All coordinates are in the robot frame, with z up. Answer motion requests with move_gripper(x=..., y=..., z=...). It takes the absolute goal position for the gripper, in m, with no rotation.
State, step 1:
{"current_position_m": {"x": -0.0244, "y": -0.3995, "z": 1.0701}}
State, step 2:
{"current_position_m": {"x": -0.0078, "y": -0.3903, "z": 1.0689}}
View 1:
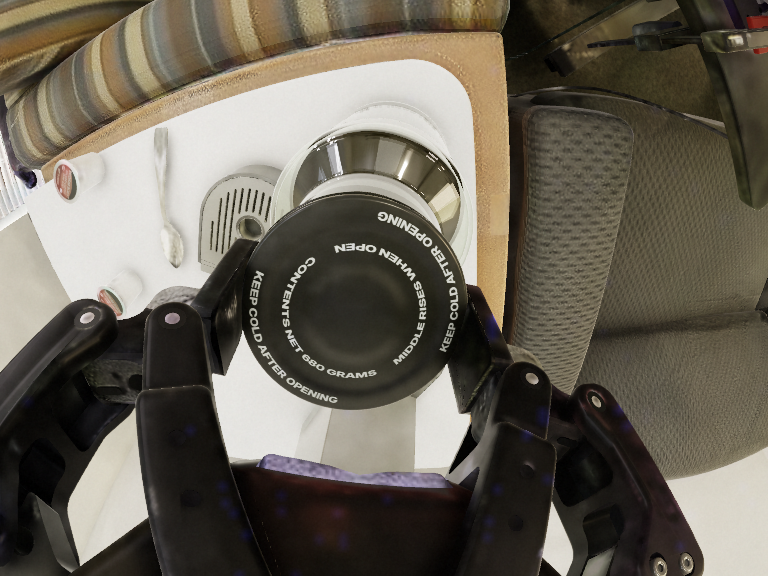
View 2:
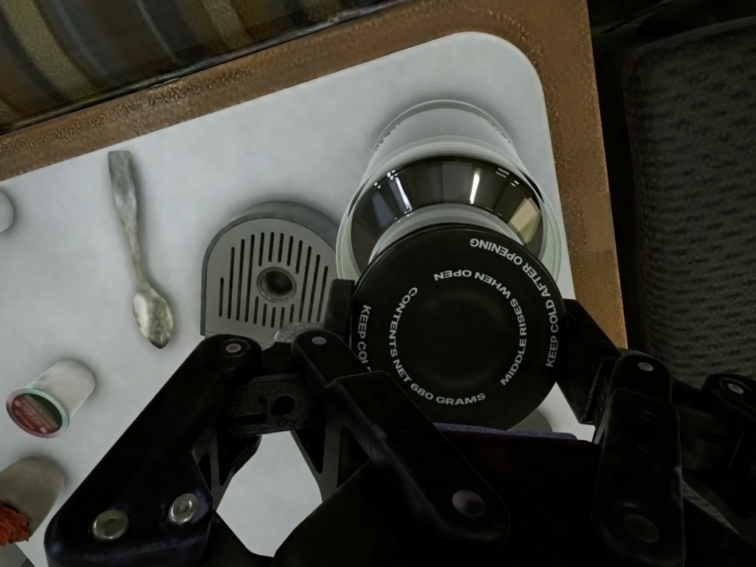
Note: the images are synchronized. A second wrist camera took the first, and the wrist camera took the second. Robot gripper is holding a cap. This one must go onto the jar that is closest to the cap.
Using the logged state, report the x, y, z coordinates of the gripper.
{"x": -0.0078, "y": -0.3903, "z": 1.0689}
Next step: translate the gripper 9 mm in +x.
move_gripper(x=0.0012, y=-0.3903, z=1.0689)
